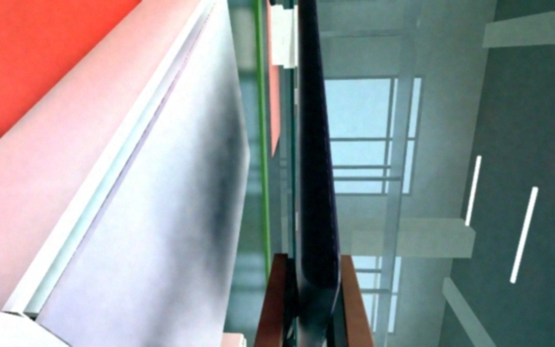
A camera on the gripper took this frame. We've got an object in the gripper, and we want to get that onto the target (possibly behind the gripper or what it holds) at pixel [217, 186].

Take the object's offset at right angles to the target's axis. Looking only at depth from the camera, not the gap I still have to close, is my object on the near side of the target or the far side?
It's on the far side.
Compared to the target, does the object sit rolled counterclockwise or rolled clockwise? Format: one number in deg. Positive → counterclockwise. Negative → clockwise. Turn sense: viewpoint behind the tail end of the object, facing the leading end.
6
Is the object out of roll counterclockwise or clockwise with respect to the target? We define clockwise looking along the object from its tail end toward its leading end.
Counterclockwise
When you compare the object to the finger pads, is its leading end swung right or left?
Left
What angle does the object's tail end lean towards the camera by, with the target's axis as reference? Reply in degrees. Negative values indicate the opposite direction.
-1
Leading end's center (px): [298, 165]
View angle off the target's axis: 75°
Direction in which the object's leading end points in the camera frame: [-1.00, 0.00, 0.06]
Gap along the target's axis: 36.6 mm
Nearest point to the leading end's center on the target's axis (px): [297, 186]
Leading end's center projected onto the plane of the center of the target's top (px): [223, 165]
